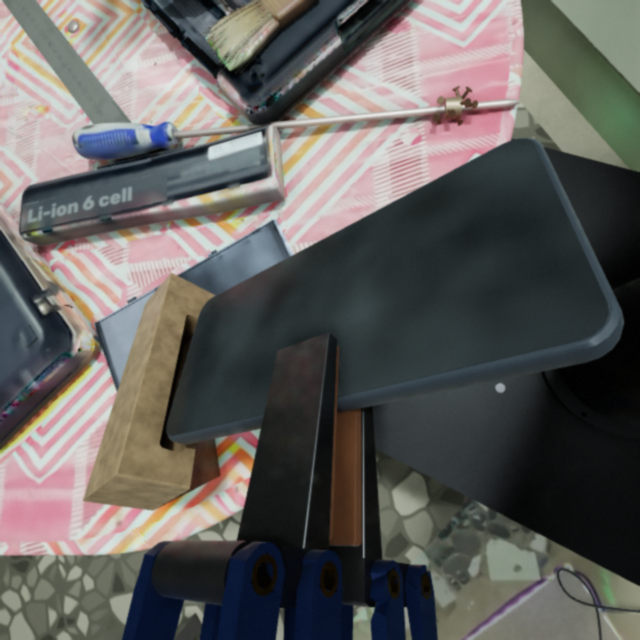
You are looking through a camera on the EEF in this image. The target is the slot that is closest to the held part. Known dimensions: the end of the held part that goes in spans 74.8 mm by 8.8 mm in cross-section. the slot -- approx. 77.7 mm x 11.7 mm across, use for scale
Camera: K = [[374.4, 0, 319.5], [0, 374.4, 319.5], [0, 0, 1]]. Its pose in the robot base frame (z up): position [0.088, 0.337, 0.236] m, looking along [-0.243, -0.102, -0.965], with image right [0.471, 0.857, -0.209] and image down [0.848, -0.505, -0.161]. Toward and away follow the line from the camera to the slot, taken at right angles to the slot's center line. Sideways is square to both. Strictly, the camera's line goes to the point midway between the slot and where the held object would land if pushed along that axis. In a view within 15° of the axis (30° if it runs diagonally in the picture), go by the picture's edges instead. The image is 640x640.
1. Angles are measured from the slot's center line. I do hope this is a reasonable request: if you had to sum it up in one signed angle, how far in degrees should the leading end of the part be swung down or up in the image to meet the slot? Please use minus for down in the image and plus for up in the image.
-13°
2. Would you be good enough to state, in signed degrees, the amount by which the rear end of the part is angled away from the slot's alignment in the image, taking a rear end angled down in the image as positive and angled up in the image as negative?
+13°
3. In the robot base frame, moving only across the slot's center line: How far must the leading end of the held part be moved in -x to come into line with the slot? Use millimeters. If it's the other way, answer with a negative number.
0
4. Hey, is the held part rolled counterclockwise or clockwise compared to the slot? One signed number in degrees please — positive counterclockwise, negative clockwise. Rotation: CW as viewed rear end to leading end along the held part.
0
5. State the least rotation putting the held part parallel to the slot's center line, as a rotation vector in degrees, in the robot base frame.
[1, -6, 13]
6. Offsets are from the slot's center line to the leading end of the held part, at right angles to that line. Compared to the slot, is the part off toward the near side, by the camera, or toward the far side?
Toward the near side, 2 mm.
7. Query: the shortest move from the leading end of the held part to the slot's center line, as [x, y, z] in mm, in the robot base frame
[0.2, 1.2, -2.5]
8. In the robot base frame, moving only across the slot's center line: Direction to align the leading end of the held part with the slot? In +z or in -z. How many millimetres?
3 mm -z
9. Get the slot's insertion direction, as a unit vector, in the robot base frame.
[0.00, -0.90, -0.43]
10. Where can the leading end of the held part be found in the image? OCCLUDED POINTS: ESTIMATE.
(190, 367)
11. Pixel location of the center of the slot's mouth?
(185, 374)
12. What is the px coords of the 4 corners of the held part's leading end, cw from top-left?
(200, 307), (212, 315), (178, 438), (162, 433)
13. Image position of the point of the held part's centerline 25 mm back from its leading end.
(224, 353)
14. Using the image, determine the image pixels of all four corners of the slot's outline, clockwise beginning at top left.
(186, 313), (205, 321), (184, 453), (158, 447)
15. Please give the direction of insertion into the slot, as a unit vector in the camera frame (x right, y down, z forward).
[-0.69, 0.53, 0.50]
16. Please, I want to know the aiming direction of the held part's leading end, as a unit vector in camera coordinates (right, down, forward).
[-0.79, 0.30, 0.53]
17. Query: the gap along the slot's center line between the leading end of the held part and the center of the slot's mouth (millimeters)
9
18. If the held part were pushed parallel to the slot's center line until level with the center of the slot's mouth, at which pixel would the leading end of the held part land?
(180, 375)
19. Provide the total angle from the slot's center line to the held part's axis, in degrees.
14
